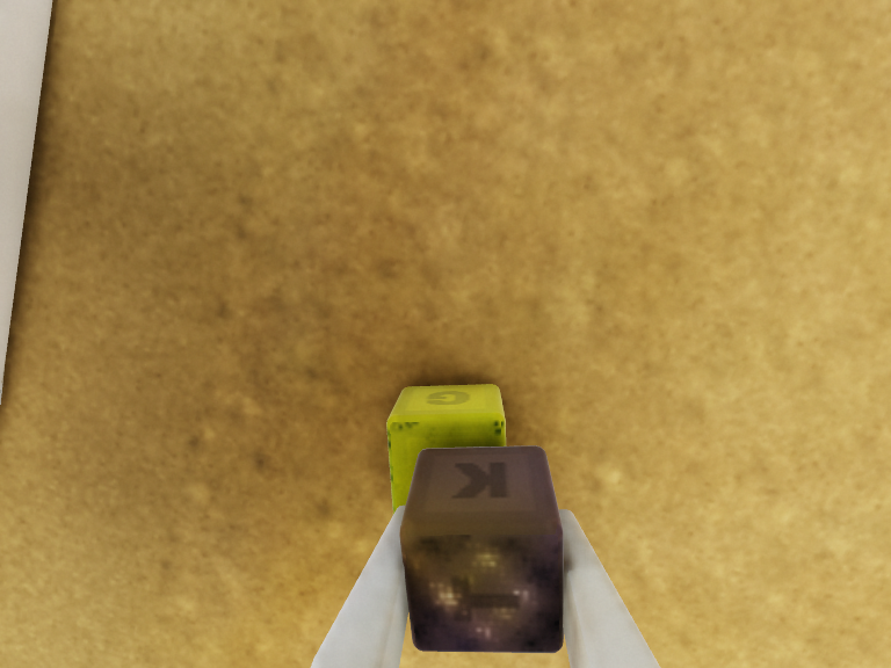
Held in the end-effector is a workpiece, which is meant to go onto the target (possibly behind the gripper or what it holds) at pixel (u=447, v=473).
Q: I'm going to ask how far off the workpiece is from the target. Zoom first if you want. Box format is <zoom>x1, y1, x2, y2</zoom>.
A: <zoom>320, 318, 670, 668</zoom>
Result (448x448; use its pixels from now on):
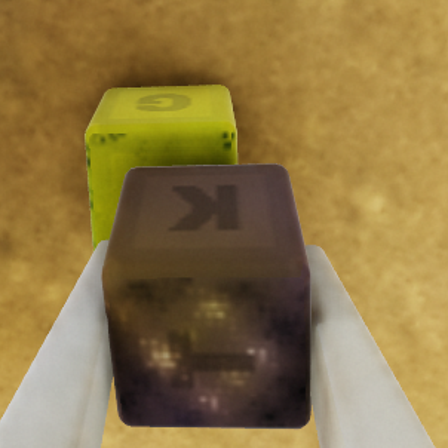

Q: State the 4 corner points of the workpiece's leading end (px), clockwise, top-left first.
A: (126, 163), (286, 159), (288, 292), (139, 293)

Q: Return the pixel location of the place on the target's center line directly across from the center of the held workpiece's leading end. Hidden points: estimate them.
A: (161, 208)

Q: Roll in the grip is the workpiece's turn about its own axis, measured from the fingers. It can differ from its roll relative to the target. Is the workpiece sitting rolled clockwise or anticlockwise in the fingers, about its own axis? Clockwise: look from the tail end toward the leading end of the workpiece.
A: anticlockwise

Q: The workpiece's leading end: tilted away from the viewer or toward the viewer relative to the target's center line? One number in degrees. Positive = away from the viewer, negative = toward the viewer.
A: -7.7

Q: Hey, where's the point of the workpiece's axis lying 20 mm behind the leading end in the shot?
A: (209, 291)

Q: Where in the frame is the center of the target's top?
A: (162, 199)

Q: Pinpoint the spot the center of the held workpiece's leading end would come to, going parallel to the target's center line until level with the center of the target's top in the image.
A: (208, 219)

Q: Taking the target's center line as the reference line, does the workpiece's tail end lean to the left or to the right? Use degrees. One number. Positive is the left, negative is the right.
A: 1.0

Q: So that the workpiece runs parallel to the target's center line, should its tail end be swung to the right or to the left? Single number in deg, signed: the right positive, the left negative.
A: 1.0

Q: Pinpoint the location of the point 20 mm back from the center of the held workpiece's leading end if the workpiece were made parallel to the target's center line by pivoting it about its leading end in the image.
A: (211, 279)

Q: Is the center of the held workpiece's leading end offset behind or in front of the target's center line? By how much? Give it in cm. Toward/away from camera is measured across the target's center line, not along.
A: 0.5 cm behind

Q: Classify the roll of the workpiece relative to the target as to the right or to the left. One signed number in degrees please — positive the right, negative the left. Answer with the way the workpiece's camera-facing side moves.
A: -0.9

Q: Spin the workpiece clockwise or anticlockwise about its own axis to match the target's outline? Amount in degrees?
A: 0.9 degrees clockwise

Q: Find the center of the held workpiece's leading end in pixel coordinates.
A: (209, 229)
